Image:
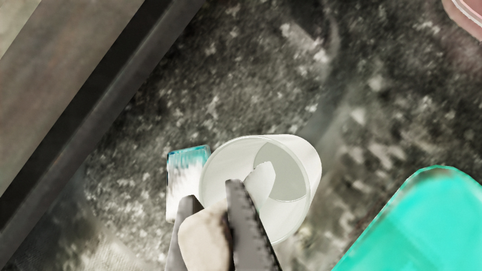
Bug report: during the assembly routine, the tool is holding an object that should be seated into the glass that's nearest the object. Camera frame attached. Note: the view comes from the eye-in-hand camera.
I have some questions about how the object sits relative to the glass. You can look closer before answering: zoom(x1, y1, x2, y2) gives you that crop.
zoom(130, 21, 380, 271)
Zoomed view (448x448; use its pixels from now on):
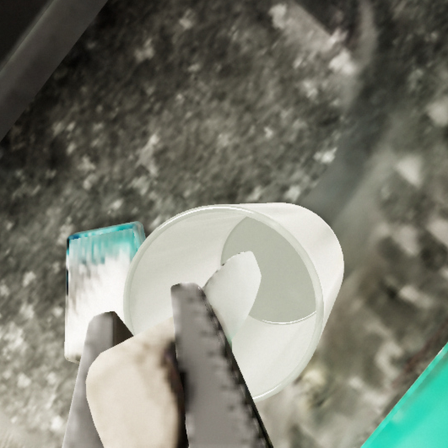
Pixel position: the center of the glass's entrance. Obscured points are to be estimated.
[220, 306]
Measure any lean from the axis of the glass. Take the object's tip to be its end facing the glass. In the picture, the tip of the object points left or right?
left
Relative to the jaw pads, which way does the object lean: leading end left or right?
right
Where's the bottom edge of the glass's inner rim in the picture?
[220, 402]
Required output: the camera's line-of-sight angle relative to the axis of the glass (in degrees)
15°
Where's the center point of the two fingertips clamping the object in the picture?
[153, 311]
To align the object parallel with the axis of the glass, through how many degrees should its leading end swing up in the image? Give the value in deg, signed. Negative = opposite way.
2
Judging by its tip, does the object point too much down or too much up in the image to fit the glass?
down
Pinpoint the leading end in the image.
[255, 264]
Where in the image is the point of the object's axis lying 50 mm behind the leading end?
[241, 274]
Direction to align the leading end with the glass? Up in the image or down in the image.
down
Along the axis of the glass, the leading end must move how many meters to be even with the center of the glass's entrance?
Hard to tell from nearly end-on: probably 0.000 to 0.006 m. A look from the side would settle it.
